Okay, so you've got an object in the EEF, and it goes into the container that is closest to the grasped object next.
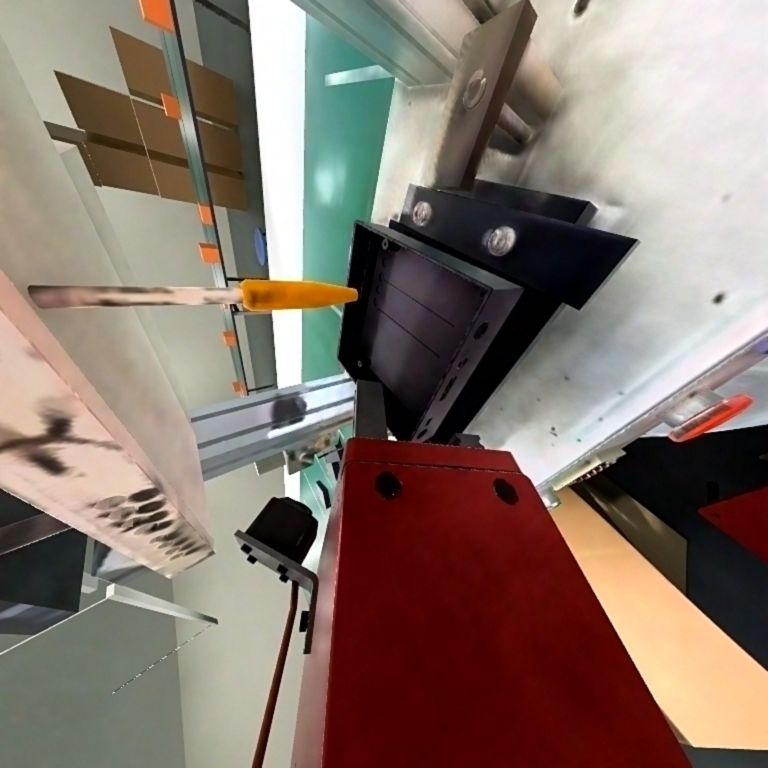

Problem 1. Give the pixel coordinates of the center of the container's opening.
(426, 330)

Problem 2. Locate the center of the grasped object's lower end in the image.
(408, 334)

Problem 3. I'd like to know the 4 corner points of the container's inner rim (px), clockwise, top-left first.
(404, 229), (536, 288), (446, 423), (373, 350)

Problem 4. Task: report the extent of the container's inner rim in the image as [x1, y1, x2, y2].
[373, 229, 536, 423]

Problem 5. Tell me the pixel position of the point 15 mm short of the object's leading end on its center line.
(392, 336)

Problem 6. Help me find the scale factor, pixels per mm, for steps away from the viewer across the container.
1.0

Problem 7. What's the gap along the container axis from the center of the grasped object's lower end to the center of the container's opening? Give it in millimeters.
25.8 mm

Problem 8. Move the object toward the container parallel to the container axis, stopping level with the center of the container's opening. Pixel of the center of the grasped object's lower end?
(432, 330)

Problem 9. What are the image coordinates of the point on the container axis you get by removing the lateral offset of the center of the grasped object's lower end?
(402, 333)

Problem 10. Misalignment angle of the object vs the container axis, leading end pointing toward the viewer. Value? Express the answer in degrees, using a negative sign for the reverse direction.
-1

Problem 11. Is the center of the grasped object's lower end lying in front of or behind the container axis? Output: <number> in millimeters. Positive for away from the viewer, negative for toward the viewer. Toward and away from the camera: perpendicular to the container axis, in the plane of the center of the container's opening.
-6.6

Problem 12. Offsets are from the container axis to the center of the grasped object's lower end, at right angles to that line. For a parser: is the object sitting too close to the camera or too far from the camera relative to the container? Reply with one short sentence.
It is too close to the camera.

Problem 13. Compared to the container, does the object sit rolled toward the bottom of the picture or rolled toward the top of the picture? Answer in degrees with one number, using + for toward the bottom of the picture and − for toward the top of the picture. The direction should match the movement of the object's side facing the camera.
0

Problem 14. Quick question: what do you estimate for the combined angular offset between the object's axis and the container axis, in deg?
1
